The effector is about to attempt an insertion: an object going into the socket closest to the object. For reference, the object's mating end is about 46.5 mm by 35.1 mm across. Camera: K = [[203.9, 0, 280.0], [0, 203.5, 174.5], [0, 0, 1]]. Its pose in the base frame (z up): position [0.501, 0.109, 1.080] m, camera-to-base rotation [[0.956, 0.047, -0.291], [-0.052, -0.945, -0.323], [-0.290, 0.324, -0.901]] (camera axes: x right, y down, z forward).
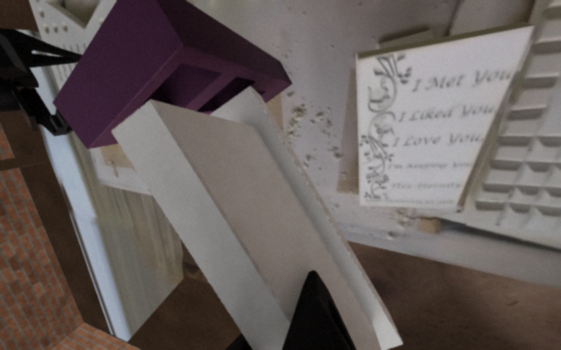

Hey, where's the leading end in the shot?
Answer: (234, 105)
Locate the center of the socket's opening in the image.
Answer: (226, 96)
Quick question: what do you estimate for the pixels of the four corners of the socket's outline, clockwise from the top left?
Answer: (194, 112), (236, 76), (256, 81), (219, 110)
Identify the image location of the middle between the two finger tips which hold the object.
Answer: (301, 290)
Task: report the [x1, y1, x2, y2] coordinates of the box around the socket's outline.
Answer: [194, 76, 256, 112]
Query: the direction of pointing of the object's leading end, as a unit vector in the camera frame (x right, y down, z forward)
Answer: [-0.51, -0.86, -0.06]
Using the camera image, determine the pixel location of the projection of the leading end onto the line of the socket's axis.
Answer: (232, 106)
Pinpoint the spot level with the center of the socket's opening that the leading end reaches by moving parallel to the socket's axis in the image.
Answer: (228, 95)
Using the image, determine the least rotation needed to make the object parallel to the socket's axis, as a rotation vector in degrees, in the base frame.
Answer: [4, 2, -2]
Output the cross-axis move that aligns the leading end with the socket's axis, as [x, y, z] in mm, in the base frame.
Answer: [-1.3, -0.7, 1.4]
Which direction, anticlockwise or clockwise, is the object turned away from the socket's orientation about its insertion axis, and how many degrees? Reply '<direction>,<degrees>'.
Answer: clockwise,12.1
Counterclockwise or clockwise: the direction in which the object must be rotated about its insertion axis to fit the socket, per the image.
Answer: counterclockwise
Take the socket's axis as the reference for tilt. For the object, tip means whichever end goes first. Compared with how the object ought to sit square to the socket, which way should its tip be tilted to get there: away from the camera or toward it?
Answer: Toward it
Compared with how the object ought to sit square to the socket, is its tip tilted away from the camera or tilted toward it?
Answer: Away from the camera
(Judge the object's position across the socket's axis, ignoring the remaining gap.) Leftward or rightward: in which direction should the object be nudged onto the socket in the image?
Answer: Leftward
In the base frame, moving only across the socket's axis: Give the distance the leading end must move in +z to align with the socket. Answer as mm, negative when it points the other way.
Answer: +1
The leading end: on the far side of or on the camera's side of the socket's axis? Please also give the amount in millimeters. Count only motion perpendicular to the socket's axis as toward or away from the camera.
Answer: Hard to tell from this view: probably between 7 mm to the camera's side and 5 mm to the far side. I'd look again from closer, or from another side.
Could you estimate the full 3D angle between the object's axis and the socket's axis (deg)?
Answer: 4.6
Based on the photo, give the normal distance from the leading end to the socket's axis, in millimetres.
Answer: 2
